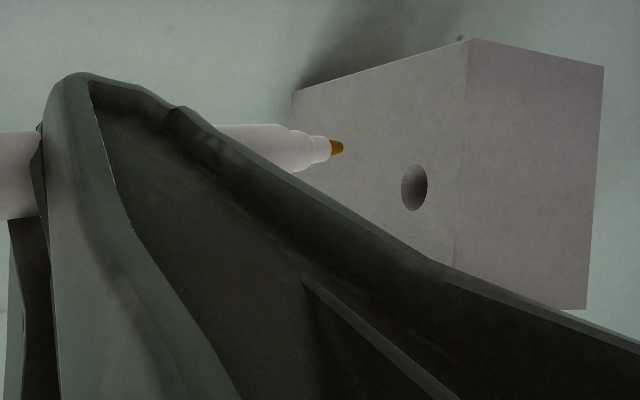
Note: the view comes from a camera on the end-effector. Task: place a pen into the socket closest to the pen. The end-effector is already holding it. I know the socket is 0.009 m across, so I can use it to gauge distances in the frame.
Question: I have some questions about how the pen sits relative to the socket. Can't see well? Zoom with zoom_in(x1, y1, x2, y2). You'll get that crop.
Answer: zoom_in(170, 0, 510, 340)
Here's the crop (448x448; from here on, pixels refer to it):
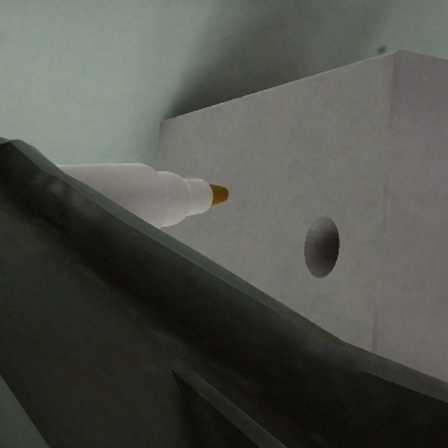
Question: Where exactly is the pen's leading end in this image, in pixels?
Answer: (223, 194)
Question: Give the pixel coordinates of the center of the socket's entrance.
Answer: (321, 247)
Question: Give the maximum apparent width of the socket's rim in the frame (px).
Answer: 62 px
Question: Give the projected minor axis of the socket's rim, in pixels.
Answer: 35 px
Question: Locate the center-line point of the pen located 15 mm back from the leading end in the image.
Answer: (152, 200)
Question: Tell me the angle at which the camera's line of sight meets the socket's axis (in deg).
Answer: 56°
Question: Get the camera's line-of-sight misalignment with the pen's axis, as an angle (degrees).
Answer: 35°
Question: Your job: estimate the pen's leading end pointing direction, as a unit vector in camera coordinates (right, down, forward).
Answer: [0.60, -0.11, 0.79]
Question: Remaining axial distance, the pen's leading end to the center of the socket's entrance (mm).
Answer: 16.8 mm
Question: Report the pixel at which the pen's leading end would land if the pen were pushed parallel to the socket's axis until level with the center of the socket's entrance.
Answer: (327, 206)
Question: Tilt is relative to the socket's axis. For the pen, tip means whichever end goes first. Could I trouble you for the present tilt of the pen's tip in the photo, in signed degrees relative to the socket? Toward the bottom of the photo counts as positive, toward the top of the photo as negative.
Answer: -7°
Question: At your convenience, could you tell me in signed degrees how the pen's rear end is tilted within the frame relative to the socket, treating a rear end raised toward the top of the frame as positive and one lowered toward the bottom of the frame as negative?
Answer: -7°
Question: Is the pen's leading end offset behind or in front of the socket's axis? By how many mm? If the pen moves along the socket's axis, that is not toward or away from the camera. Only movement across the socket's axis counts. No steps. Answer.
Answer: in front, 0.4 mm
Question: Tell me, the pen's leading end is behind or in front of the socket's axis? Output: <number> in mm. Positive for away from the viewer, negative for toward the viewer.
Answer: -0.4
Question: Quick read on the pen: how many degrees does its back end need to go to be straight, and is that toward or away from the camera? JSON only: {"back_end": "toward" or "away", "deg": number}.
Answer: {"back_end": "away", "deg": 28}
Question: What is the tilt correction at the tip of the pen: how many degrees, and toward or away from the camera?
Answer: 28° toward the camera
